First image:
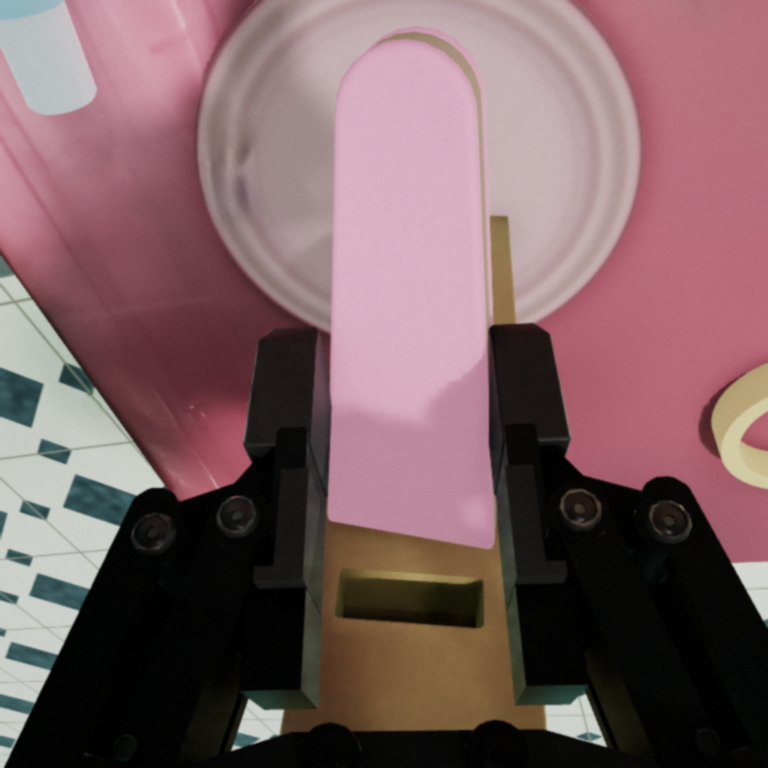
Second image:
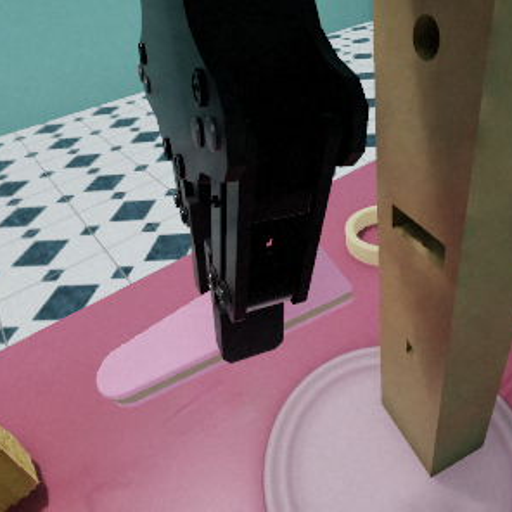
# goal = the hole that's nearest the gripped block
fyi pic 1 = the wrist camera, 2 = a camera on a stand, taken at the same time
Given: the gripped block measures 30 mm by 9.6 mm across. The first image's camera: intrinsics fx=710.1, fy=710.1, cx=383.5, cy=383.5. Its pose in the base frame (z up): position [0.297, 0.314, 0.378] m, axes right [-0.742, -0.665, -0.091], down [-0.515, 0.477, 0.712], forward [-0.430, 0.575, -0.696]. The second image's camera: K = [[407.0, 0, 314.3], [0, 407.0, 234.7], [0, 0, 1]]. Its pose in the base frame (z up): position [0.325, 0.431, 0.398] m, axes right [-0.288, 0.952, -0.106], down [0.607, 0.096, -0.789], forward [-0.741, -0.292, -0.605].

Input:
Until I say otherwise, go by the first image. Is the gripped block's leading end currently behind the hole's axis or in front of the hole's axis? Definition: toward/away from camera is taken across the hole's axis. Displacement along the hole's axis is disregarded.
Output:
in front
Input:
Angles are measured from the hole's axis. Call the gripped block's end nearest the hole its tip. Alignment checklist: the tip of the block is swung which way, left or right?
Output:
right
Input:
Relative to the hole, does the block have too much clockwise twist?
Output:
Yes.
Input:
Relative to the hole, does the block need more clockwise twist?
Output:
No.
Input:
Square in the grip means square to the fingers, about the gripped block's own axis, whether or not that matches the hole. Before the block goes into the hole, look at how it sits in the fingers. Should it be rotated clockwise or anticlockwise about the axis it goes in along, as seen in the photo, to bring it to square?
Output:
It should be rotated anticlockwise.
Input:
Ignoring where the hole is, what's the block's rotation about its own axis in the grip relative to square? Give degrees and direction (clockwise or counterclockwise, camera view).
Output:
14° clockwise
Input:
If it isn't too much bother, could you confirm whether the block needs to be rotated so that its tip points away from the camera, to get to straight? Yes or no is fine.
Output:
Yes
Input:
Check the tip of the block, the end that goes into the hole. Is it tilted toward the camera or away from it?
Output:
Toward the camera
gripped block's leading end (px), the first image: (413, 517)
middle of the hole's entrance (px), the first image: (410, 597)
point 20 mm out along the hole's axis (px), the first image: (412, 549)
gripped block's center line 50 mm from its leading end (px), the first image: (415, 274)
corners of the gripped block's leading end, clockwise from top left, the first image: (342, 485), (499, 512), (492, 553), (326, 522)
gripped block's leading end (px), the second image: (330, 263)
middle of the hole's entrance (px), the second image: (416, 235)
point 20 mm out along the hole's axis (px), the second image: (370, 254)
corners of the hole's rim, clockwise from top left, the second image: (391, 203), (445, 246), (443, 272), (391, 227)
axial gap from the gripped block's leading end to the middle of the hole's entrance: 35.9 mm
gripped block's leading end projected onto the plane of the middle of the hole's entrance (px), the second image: (416, 229)
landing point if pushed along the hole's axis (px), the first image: (408, 610)
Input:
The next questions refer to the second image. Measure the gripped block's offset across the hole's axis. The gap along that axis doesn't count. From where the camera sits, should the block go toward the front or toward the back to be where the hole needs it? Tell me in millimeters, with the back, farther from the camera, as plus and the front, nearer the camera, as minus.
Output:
+2.3 mm
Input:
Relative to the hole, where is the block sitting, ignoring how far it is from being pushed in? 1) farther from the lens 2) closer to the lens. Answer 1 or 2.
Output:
2
